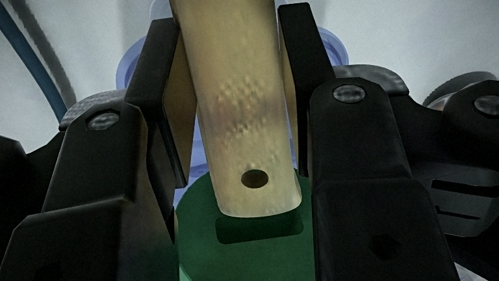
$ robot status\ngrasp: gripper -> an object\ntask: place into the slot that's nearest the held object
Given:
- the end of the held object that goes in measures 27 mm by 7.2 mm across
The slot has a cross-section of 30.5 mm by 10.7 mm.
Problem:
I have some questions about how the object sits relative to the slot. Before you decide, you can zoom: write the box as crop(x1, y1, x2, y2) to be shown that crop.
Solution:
crop(110, 11, 380, 281)
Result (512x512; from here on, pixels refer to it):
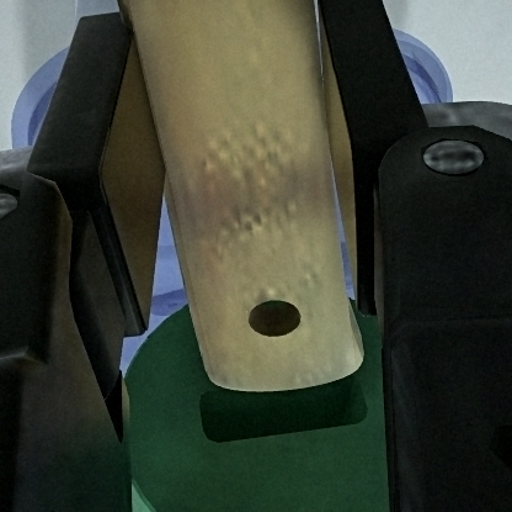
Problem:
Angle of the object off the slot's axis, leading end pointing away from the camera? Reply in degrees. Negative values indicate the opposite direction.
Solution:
-5
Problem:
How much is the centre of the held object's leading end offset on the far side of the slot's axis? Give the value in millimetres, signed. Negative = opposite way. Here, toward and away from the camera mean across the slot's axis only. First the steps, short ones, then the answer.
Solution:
Leading end at (288, 378), slot at (284, 407)
Gap along the axis ≈ 8.7 mm
Pushed straight in, it lands at (284, 404)
Its miss has a component of 2.7 px away from the camera
Scale that way ≈ 4.73 px/mm
Offset = 2.7 / 4.73 = 0.6 mm
Final answer: 0.6
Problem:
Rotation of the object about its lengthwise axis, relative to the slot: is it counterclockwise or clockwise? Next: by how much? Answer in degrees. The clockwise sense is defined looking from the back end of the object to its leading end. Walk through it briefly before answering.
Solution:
Across its leading end, its midline runs from (237, 384) to (340, 372)
Matched to the slot, that would run from (238, 389) to (338, 367)
So it's rolled about 8° clockwise
Final answer: Clockwise, 8°
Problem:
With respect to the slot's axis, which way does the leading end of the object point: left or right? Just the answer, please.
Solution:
Right
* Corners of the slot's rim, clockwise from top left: (197, 392), (356, 372), (371, 422), (205, 444)
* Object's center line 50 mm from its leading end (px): (249, 143)
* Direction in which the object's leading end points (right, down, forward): [0.13, 0.74, 0.66]
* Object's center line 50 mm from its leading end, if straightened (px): (321, 167)
